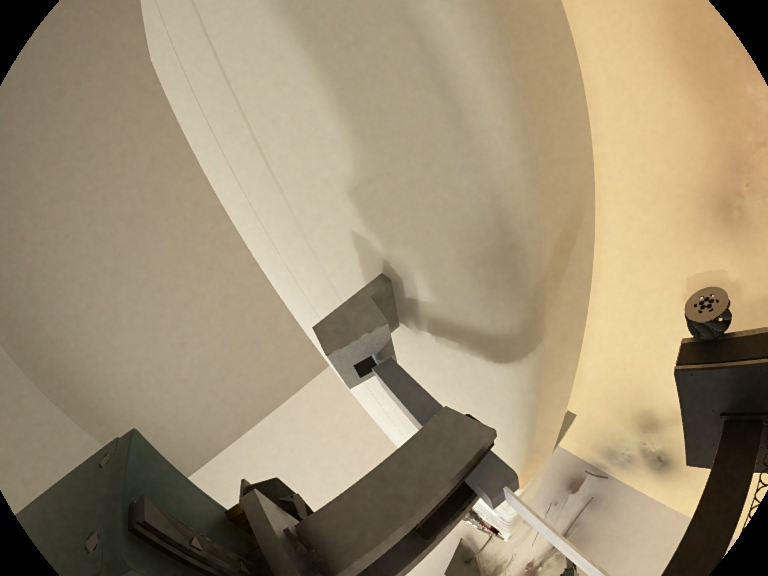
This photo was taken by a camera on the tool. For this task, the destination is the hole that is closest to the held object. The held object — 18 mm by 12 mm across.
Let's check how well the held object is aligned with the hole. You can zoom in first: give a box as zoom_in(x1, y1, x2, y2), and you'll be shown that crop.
zoom_in(330, 300, 480, 450)
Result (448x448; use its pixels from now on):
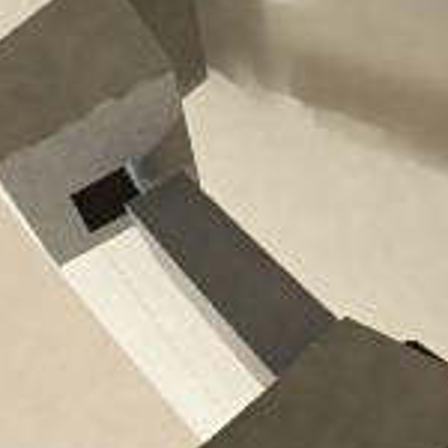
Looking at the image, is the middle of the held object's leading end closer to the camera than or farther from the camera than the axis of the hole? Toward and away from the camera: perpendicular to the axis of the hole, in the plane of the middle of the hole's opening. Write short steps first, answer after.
Leading end at (162, 210), hole at (109, 199)
Gap along the axis ≈ 5.3 mm
Pushed straight in, it lands at (149, 189)
Its miss has a component of 11.6 px farther from the camera
Scale that way ≈ 2.29 px/mm
Offset = 11.6 / 2.29 = 5.1 mm
Answer: farther
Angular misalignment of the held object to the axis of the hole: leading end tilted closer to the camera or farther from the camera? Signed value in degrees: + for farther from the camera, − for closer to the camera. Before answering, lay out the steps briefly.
If it were straight, the held object would be seen about 66° from end-on
It's seen about 38° from end-on
Its tail end leans 66 - 38 = 28° closer to the camera, so its leading end points farther from the camera
Answer: 28
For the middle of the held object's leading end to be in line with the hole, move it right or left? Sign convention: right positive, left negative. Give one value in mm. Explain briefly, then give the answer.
Leading end at (162, 210), hole at (109, 199)
Gap along the axis ≈ 5.3 mm
Pushed straight in, it lands at (149, 189)
Its miss has a component of 38.6 px right
Scale that way ≈ 5.29 px/mm
Offset = 38.6 / 5.29 = 7.3 mm
Answer: -7.3
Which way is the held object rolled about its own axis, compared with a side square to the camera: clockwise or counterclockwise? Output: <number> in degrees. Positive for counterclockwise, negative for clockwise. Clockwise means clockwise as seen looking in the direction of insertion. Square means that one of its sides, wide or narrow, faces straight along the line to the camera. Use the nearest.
-11
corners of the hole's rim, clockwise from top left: (69, 195), (131, 161), (146, 202), (90, 234)
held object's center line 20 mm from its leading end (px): (211, 263)
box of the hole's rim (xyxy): [69, 161, 146, 234]
